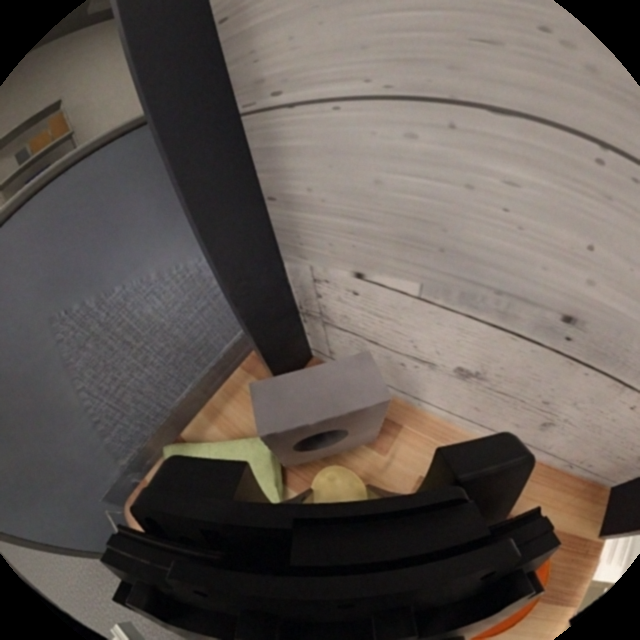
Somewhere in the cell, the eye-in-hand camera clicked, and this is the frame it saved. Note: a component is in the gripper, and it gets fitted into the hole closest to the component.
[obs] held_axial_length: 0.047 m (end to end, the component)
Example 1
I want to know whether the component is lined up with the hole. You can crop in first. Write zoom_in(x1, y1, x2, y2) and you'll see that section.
zoom_in(240, 380, 380, 520)
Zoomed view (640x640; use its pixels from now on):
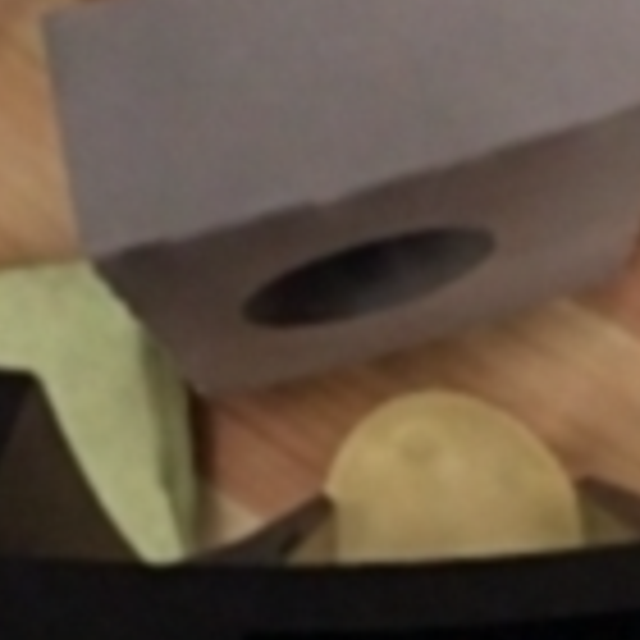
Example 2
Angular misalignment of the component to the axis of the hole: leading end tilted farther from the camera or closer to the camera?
Closer
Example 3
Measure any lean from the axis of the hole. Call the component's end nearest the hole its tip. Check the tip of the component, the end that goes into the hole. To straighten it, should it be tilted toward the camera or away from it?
Away from it
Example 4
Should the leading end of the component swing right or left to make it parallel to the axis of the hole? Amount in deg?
0°
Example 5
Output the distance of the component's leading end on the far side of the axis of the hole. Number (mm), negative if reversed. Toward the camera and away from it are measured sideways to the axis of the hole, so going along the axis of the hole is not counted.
-3
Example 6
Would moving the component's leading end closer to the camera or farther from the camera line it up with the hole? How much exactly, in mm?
Farther, 3 mm
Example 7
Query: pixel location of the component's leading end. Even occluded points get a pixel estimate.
(404, 395)
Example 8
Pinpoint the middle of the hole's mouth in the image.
(370, 281)
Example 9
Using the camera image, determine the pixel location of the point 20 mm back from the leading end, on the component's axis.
(452, 538)
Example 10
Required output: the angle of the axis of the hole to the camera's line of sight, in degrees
73°
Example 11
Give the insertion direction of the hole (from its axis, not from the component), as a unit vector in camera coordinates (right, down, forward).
[-0.28, -0.70, 0.66]
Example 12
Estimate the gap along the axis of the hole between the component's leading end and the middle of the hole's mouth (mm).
18 mm
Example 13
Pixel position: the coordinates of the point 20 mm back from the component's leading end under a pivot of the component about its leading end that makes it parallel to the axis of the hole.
(452, 538)
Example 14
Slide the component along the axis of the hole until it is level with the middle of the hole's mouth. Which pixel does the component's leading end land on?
(366, 276)
